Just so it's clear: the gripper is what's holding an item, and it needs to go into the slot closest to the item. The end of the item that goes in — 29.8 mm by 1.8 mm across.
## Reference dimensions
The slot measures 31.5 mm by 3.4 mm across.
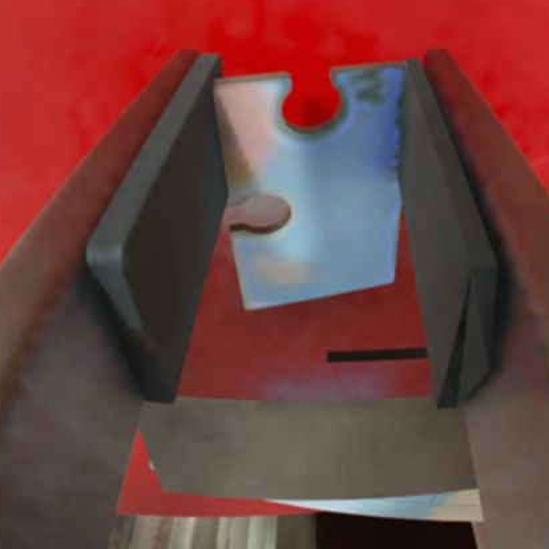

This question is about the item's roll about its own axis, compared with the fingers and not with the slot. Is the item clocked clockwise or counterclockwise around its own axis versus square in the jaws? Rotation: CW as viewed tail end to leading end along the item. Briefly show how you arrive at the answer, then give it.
Across its leading end, its midline runs from (244, 306) to (389, 283)
Square in the fingers, that would run from (244, 294) to (391, 296)
So it's rolled about 13° counterclockwise
Answer: Counterclockwise

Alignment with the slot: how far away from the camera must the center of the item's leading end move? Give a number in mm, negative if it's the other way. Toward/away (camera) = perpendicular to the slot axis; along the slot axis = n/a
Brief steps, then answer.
Leading end at (318, 296), slot at (403, 353)
Gap along the axis ≈ 13.2 mm
Pushed straight in, it lands at (319, 345)
Its miss has a component of 7.2 px away from the camera
Scale that way ≈ 3.16 px/mm
Offset = 7.2 / 3.16 = 2.3 mm
Answer: -2.3

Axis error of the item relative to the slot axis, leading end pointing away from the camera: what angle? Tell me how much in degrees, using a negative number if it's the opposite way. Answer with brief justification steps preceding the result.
If it were straight, the item would be seen about 53° from end-on
It's seen about 36° from end-on
Its tail end leans 53 - 36 = 17° towards the camera, so its leading end points away from the camera
Answer: 17

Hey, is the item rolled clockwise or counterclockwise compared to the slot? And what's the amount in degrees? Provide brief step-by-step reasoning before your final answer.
Across its leading end, its midline runs from (244, 306) to (389, 283)
Matched to the slot, that would run from (244, 295) to (391, 295)
So it's rolled about 11° counterclockwise
Answer: 11 degrees counterclockwise

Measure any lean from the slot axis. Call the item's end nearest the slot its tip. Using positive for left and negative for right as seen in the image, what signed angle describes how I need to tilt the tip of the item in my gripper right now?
-2°

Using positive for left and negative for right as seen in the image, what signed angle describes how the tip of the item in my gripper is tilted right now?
2°

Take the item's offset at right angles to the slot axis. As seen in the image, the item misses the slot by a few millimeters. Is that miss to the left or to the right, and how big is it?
To the left, 17.5 mm

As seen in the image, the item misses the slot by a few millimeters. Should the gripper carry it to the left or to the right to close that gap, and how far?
To the right, 17.5 mm
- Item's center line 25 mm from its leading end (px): (317, 205)
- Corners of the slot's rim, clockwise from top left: (326, 351), (475, 342), (479, 353), (327, 362)
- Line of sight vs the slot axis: 47 degrees
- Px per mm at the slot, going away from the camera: 3.2
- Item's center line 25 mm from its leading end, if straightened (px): (315, 182)
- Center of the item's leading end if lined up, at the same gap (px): (407, 304)
